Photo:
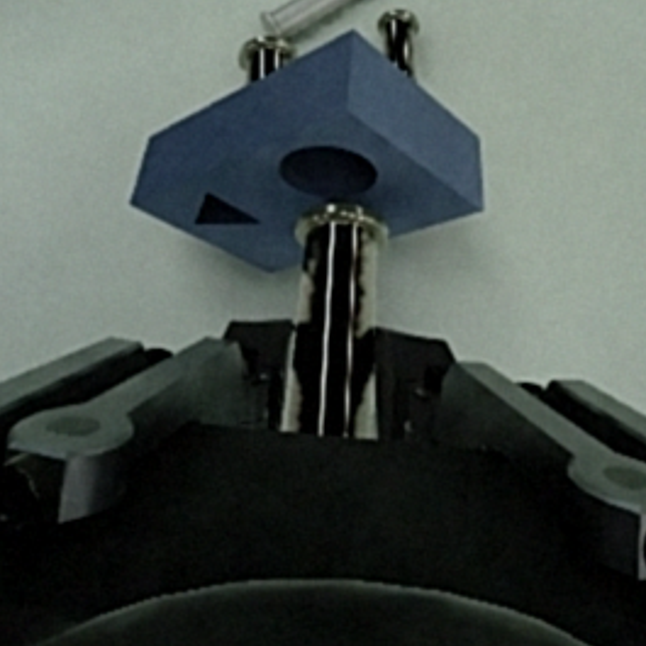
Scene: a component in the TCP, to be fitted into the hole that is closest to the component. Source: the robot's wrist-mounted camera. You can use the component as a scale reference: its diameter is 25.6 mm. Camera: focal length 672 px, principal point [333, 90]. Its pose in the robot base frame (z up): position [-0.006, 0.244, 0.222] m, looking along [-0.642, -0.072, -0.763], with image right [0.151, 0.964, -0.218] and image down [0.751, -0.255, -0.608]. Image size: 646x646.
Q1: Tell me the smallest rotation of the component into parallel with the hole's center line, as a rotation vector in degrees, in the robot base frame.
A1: [1, 5, -2]

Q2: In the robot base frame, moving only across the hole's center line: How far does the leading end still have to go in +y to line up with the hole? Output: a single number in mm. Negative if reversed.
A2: -1.7
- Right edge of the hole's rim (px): [376, 177]
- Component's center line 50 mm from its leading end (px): [329, 415]

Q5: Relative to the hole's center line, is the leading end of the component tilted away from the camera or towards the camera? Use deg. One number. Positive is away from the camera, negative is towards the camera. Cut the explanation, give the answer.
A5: +5

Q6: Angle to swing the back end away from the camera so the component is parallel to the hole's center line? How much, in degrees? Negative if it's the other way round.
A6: +5
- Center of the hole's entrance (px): [327, 173]
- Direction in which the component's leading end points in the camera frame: [0.07, -0.74, 0.67]

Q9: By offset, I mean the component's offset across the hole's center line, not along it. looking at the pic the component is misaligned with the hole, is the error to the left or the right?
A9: to the right

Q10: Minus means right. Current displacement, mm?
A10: -5.3 mm

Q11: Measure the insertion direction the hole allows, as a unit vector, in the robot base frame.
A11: [-0.97, 0.23, 0.00]
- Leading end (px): [342, 226]
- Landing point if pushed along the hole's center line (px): [344, 197]
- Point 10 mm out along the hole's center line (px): [324, 206]
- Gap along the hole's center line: 9.2 mm

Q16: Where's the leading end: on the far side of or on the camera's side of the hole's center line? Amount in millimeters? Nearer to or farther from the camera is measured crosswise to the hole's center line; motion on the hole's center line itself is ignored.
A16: Far side, 12.8 mm

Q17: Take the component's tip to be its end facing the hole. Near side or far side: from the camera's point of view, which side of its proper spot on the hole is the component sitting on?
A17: Far side
